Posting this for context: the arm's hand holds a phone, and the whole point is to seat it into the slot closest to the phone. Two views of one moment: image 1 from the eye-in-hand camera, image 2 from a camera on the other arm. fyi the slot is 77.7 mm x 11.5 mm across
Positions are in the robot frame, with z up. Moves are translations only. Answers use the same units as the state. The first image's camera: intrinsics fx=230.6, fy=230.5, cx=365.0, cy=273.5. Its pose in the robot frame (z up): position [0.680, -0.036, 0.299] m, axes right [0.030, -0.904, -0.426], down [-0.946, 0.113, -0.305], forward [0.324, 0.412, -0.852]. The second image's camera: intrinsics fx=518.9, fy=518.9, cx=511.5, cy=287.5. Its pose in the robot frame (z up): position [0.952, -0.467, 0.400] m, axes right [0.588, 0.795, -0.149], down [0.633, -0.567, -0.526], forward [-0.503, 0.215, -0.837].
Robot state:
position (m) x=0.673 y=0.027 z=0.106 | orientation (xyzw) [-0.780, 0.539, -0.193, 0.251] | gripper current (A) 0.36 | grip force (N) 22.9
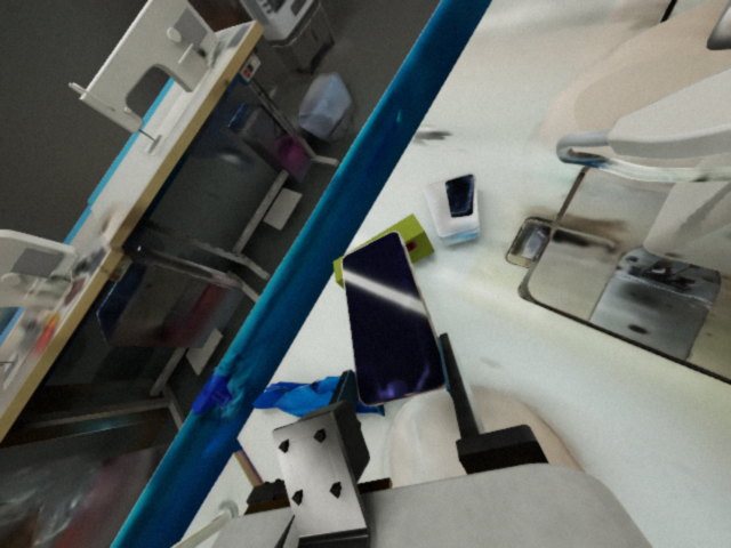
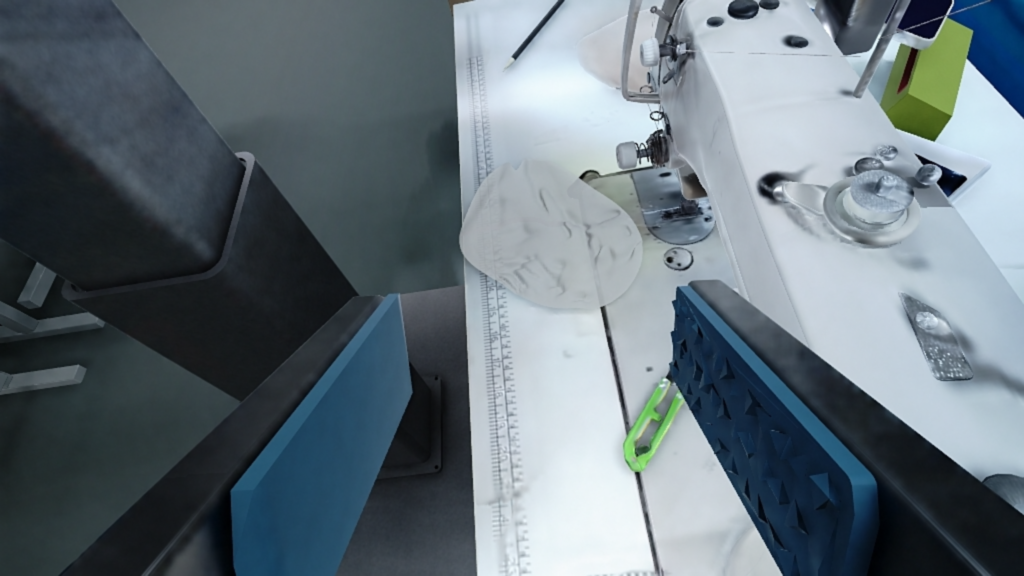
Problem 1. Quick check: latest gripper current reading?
0.36 A
